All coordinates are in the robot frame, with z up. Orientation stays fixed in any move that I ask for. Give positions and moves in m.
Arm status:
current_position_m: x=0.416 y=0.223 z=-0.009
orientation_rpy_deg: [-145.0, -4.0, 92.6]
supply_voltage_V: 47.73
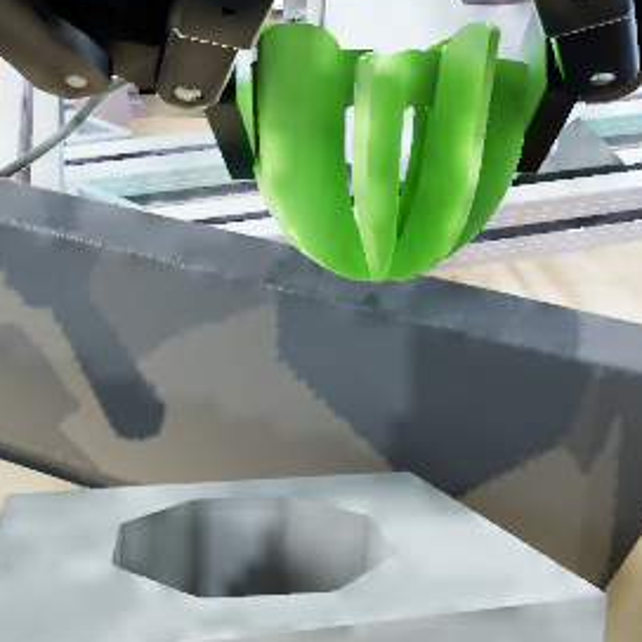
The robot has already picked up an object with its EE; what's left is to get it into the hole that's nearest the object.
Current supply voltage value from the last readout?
47.73 V

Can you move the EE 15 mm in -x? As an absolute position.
x=0.401 y=0.223 z=-0.009
